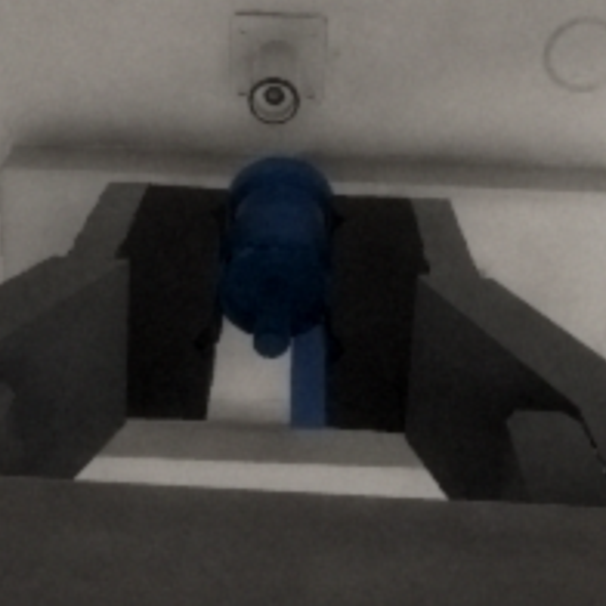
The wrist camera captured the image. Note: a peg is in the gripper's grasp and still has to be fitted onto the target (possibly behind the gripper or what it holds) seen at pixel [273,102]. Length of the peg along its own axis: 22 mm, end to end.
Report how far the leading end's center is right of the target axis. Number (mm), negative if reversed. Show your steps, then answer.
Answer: Leading end at (280, 203), target at (273, 102)
Gap along the axis ≈ 22.6 mm
Pushed straight on, it lands at (285, 115)
Its miss has a component of 13.1 px right
Scale that way ≈ 6.12 px/mm
Offset = 13.1 / 6.12 = 2.1 mm
Answer: 2.1
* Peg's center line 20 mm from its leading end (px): (271, 327)
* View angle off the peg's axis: 36°
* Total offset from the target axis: 3.1 mm
